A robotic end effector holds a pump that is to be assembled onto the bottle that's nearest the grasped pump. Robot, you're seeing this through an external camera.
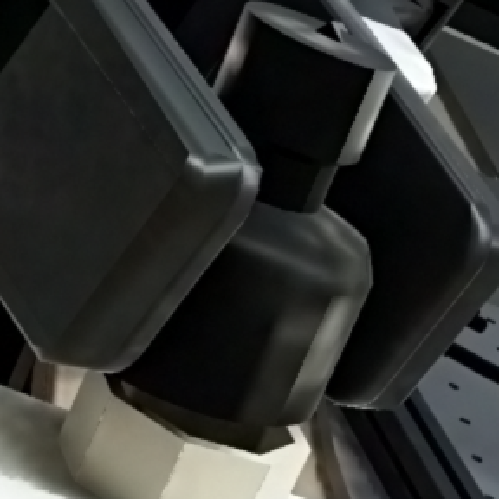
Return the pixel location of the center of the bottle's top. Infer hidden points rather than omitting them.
(203, 401)
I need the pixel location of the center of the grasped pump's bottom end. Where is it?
(186, 365)
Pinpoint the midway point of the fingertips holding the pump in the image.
(290, 316)
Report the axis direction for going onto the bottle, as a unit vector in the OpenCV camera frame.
[-0.43, 0.83, 0.36]
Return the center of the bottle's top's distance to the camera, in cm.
18.7 cm
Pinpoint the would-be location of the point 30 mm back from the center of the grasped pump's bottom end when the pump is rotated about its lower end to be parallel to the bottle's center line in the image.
(330, 44)
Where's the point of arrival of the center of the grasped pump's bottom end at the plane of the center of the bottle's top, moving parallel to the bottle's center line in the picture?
(178, 383)
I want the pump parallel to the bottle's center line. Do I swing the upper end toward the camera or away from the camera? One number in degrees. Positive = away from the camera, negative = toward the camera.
-1
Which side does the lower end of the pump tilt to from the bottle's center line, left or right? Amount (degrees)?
right, 1°
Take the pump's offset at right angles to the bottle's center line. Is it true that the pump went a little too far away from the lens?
Yes
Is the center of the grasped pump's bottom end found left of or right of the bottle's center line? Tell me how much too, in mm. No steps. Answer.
left, 2.6 mm
